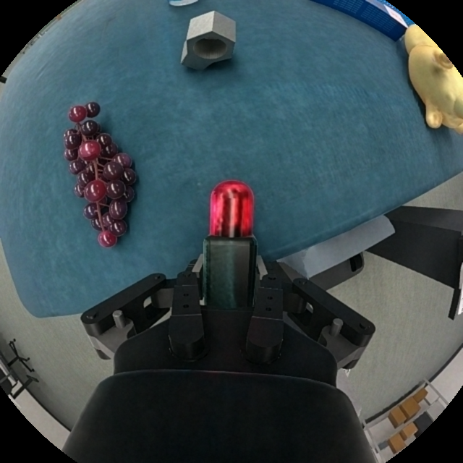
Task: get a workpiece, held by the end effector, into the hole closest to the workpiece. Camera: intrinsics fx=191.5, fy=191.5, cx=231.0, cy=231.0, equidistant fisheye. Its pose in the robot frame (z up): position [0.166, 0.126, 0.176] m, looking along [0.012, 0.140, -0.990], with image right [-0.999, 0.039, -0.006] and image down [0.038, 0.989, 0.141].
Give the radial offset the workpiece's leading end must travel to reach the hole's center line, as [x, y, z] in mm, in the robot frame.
[22.0, -1.1, -3.0]
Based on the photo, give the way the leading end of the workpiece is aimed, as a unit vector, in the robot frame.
[-0.07, -1.00, -0.02]
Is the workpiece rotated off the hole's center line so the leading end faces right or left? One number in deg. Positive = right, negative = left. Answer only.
+1
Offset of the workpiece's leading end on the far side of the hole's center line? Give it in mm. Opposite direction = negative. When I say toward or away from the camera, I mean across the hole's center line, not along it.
-4.7
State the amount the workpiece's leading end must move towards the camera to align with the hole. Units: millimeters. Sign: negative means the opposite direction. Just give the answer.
-4.7
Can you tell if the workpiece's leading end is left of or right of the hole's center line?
right
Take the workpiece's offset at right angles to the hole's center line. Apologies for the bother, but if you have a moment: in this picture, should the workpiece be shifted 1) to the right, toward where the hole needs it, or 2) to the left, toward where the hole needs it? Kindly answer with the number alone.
2
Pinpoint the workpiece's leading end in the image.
(233, 180)
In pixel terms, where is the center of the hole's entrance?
(210, 48)
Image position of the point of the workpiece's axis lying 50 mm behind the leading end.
(230, 250)
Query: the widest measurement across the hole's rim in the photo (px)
34 px
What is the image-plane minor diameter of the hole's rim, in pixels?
21 px
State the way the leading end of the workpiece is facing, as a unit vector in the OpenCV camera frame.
[0.03, -0.99, -0.13]
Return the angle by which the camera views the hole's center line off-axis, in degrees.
44 deg
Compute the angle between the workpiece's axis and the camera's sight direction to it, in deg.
82 deg
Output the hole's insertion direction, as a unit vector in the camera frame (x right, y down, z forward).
[0.01, -0.99, -0.14]
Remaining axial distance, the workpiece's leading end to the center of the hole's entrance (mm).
131.9 mm
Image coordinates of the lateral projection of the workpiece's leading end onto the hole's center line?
(202, 181)
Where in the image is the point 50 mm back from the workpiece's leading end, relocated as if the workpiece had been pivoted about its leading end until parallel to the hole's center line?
(232, 249)
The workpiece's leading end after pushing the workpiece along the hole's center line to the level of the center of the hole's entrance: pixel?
(234, 46)
